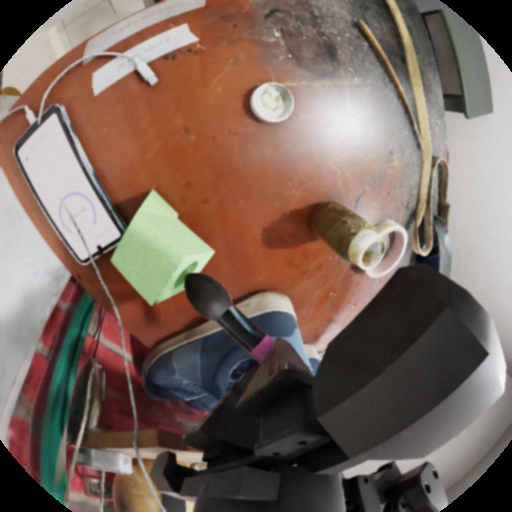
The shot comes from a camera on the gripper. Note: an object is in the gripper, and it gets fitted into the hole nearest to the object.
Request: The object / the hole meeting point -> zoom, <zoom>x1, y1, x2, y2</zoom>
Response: <zoom>150, 200, 320, 370</zoom>
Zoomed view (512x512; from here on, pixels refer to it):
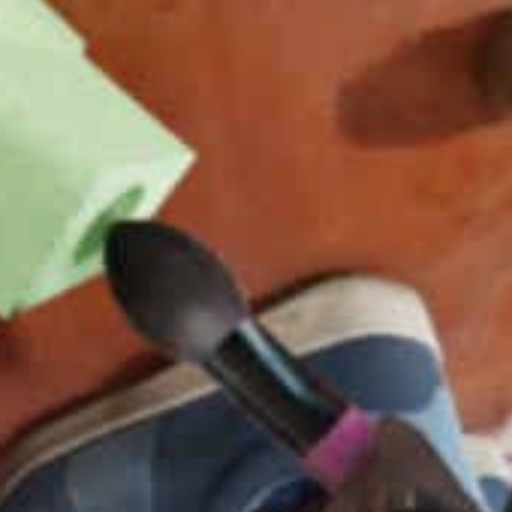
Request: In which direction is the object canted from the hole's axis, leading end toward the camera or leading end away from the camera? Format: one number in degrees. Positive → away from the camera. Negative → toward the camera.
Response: 9
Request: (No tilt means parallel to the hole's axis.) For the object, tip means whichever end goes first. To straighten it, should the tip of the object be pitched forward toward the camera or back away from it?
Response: The tip should be pitched forward toward the camera.
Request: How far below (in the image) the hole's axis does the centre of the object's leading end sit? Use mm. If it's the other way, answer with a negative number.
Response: -0.3
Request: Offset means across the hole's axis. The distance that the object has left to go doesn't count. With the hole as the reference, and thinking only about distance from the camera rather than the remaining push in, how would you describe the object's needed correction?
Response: Further from the camera
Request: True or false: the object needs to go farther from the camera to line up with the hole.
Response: True
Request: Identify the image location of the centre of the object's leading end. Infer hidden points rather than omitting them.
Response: (113, 227)
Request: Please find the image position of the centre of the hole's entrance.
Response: (108, 225)
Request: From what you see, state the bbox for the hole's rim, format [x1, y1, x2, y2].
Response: [71, 184, 144, 264]
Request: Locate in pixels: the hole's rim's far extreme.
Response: (117, 233)
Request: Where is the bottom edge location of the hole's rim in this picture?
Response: (73, 264)
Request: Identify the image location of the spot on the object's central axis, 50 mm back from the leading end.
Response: (259, 373)
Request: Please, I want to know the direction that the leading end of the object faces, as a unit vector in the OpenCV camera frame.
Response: [-0.74, -0.64, 0.21]
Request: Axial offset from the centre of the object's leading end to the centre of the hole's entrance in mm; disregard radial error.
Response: 3.9 mm
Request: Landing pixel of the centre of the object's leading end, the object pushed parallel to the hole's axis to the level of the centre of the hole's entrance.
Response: (102, 217)
